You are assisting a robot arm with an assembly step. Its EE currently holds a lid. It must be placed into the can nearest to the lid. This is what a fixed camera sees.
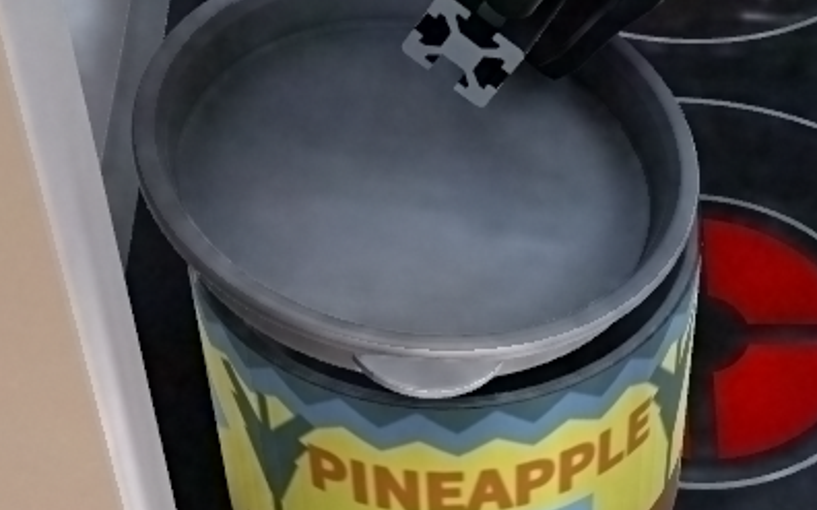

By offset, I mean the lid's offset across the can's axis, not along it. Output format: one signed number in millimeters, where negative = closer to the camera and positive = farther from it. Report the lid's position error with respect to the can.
-3.2

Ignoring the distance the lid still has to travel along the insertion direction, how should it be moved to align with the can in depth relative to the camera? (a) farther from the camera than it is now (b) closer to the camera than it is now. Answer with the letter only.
a

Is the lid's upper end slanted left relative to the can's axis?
no

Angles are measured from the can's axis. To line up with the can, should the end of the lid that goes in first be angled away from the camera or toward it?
toward
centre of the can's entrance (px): [451, 215]
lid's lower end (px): [421, 193]
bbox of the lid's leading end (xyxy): [163, 27, 659, 382]
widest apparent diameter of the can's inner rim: 486 px
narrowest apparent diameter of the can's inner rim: 338 px
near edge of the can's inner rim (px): [460, 397]
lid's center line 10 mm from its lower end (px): [429, 137]
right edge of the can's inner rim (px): [687, 211]
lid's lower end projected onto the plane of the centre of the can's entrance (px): [423, 233]
